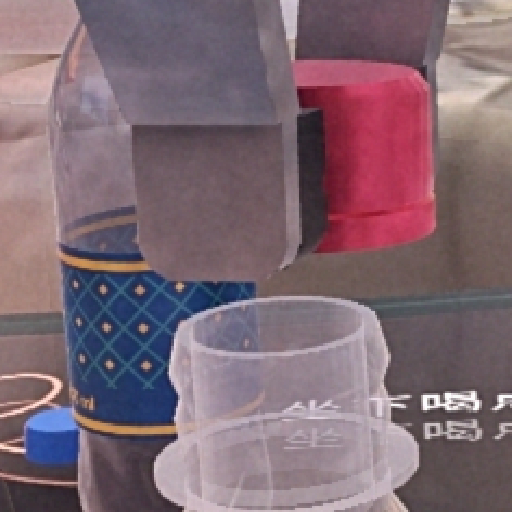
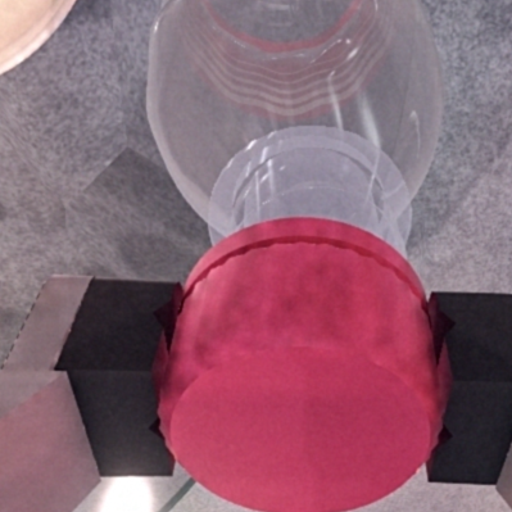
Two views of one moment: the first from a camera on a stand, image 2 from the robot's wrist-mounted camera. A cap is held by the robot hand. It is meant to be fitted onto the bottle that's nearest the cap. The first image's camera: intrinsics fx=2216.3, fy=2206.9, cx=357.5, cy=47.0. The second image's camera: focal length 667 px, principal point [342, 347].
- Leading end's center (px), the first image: [309, 228]
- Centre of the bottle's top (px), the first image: [276, 325]
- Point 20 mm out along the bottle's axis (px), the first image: [265, 168]
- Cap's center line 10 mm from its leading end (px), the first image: [307, 148]
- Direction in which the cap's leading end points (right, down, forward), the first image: [0.02, 0.99, 0.11]
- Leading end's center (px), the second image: [305, 324]
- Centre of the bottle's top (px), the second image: [318, 291]
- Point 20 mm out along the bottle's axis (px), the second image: [330, 393]
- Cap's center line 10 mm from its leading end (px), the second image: [303, 380]
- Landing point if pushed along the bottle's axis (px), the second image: [300, 268]
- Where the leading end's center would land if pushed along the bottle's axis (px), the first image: [315, 320]
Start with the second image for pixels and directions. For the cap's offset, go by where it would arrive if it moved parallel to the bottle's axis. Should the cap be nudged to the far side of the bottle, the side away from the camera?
Yes
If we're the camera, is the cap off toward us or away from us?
toward us
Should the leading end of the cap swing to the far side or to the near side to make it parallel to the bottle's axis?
Near side
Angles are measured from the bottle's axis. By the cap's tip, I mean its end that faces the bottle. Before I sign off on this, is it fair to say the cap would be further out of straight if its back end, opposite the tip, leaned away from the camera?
No
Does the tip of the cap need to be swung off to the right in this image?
No.
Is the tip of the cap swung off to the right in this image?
Yes.
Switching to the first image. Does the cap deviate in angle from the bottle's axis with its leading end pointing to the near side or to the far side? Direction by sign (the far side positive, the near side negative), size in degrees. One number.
-4
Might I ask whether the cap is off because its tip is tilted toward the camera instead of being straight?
Yes
